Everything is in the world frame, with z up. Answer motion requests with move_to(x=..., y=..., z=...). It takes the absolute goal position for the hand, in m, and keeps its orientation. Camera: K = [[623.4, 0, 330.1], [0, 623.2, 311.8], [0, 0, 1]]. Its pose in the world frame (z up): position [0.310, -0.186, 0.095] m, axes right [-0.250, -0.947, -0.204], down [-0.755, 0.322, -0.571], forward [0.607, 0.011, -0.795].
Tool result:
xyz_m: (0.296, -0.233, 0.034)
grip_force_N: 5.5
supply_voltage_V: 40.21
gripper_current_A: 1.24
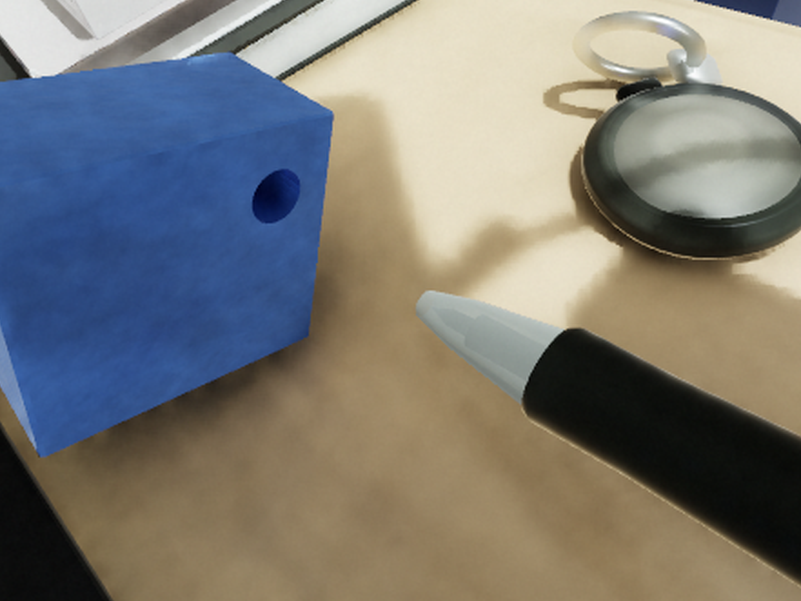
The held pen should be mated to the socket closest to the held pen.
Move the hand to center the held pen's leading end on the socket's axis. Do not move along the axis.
move_to(x=0.296, y=-0.232, z=0.035)

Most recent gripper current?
1.24 A

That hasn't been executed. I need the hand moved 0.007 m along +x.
move_to(x=0.303, y=-0.233, z=0.034)
